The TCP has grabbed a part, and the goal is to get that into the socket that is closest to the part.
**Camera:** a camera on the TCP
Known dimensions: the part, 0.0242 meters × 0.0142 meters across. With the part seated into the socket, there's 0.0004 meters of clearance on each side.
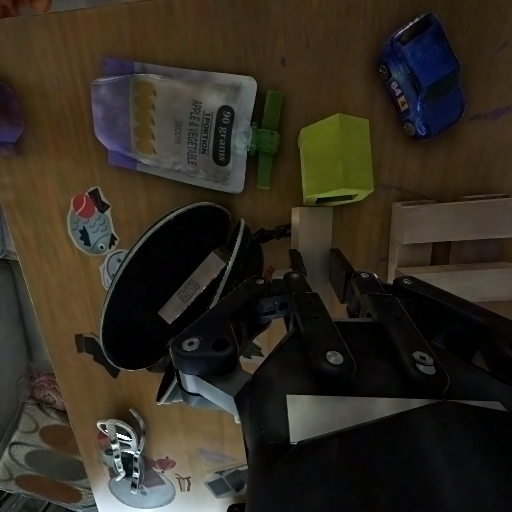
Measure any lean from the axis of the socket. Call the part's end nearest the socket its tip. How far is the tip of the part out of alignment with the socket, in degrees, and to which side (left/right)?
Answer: 6 degrees, right
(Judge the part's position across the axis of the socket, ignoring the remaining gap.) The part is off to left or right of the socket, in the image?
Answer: Left
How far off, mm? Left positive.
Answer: 15.6 mm
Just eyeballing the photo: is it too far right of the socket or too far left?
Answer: It's too far left.
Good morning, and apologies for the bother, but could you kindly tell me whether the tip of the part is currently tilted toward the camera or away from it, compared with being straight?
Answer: Toward
